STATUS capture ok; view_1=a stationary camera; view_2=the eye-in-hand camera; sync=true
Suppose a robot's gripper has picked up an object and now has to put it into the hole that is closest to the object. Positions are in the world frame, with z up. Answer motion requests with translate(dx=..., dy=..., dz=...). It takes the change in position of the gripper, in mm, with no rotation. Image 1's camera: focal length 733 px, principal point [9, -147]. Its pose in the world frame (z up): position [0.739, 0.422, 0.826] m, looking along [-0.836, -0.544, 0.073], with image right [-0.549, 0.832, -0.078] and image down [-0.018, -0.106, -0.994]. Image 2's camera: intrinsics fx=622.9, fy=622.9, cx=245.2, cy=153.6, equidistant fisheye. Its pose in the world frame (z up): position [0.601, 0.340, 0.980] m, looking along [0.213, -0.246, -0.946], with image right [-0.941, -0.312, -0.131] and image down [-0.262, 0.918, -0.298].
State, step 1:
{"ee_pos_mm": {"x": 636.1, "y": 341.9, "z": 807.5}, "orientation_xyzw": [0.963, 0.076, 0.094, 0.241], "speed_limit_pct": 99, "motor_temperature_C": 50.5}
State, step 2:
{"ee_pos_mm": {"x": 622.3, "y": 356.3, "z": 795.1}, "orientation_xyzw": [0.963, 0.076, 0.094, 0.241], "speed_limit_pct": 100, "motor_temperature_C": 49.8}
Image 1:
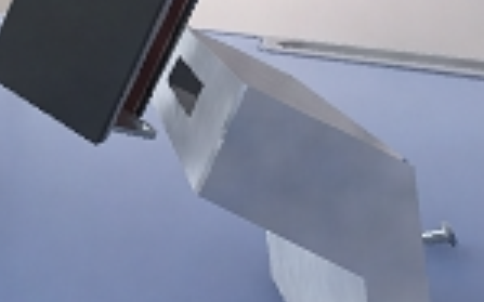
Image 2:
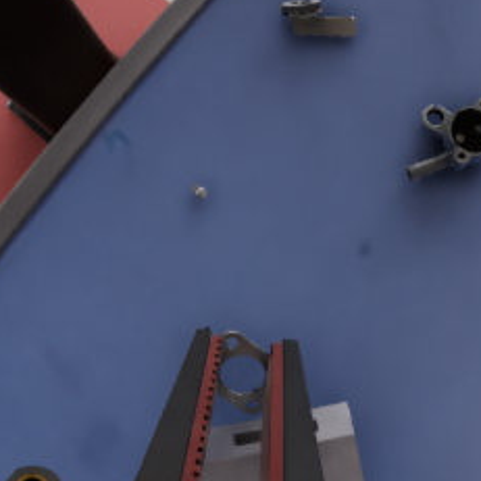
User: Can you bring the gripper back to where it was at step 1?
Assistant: translate(dx=13.8, dy=-14.4, dz=12.4)
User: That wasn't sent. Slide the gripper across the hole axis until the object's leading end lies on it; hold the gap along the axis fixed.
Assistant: translate(dx=-7.1, dy=1.3, dz=8.2)
